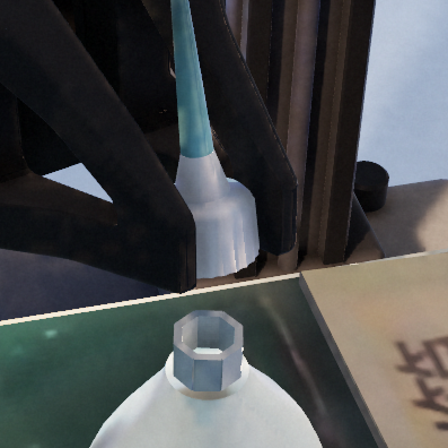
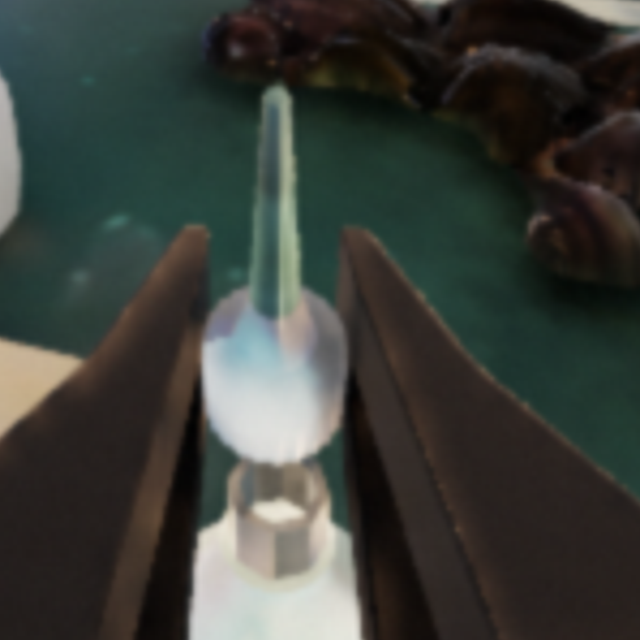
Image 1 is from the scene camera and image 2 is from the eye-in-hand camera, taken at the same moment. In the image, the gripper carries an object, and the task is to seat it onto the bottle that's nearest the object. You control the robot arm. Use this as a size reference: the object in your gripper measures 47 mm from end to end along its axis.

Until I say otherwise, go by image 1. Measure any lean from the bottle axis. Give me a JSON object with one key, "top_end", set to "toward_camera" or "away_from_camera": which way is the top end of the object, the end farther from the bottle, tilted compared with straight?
{"top_end": "away_from_camera"}
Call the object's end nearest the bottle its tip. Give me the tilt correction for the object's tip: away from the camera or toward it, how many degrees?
Away from the camera, 13.5°
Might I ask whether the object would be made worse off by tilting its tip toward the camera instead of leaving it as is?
Yes
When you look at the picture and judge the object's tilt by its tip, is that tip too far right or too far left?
The tip is too far right.
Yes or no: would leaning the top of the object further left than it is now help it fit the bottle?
no
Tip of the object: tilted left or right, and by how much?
Right by 7.6°
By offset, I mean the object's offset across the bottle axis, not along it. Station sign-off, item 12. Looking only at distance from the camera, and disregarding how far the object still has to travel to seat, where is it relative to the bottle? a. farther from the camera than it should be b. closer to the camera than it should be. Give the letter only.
a
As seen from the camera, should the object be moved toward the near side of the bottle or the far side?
near
